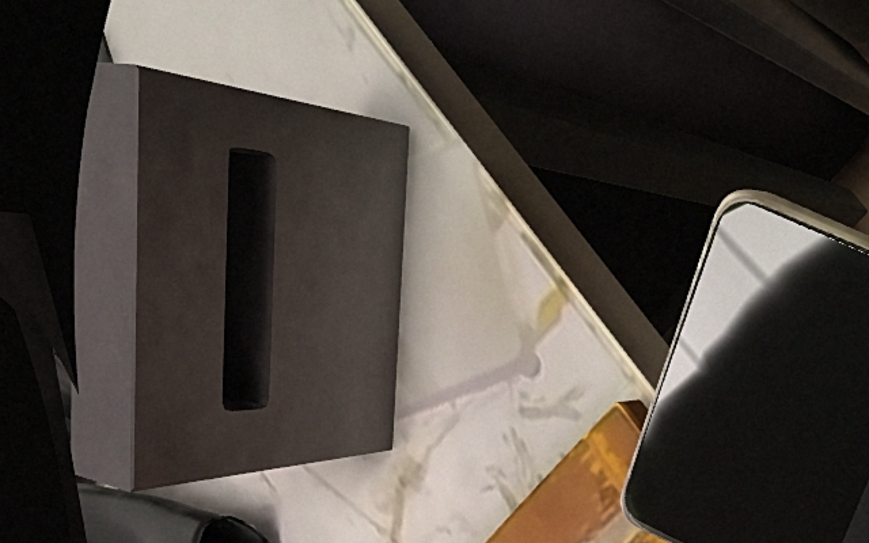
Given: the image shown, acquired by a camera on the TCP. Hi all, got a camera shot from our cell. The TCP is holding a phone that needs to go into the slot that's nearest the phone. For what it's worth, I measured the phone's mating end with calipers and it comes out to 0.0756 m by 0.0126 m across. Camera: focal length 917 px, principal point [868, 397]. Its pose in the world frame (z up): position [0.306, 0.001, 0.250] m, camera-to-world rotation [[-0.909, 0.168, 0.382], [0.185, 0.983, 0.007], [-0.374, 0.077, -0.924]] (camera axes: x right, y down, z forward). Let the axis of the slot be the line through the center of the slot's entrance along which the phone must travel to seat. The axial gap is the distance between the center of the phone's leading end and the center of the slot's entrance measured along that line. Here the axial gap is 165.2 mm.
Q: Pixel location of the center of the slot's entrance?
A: [249, 282]

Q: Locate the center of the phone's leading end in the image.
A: [674, 354]

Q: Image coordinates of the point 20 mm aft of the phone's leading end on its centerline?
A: [759, 393]

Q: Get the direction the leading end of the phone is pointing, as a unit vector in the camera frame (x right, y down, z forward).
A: [-0.90, -0.41, 0.13]

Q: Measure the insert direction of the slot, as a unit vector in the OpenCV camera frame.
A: [-0.92, -0.17, 0.36]

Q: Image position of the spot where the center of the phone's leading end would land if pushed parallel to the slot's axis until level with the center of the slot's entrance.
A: [161, 262]

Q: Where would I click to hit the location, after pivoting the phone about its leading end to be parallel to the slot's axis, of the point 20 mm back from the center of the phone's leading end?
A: [758, 369]

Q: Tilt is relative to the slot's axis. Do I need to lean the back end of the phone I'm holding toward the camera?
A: Yes.

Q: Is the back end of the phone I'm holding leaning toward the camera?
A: No.

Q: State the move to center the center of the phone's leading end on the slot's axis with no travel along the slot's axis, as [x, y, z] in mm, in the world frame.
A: [1.5, 4.2, -24.2]

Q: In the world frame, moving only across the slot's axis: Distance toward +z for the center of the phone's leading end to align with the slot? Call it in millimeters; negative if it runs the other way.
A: -24.2

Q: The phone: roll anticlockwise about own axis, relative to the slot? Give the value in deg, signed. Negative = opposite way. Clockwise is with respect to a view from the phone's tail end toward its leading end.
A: +4

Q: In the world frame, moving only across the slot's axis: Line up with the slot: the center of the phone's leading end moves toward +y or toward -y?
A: +y

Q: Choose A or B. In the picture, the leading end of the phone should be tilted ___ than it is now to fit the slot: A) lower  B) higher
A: A

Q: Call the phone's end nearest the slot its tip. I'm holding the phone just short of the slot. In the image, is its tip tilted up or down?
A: Up

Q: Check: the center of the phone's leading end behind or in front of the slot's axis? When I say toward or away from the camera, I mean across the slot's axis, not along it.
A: In front

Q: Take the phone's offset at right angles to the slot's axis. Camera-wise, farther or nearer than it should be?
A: Nearer

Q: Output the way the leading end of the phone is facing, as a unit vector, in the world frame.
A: [0.80, -0.57, 0.19]

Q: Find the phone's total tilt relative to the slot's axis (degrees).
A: 19
